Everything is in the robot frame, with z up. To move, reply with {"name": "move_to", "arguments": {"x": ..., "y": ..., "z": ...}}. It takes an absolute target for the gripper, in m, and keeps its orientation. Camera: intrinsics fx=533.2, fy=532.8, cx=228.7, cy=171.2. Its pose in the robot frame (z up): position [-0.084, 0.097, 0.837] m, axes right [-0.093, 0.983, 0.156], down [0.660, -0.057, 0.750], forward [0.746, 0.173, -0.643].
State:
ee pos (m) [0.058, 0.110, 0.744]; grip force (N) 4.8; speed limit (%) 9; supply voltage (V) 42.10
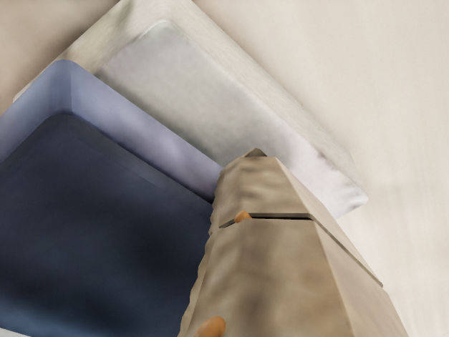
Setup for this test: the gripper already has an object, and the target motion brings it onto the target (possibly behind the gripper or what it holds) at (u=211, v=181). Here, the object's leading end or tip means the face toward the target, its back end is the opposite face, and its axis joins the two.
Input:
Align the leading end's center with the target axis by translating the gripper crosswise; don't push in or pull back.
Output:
{"name": "move_to", "arguments": {"x": 0.047, "y": 0.124, "z": 0.744}}
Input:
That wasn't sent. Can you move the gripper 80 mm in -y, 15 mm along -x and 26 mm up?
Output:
{"name": "move_to", "arguments": {"x": 0.043, "y": 0.030, "z": 0.770}}
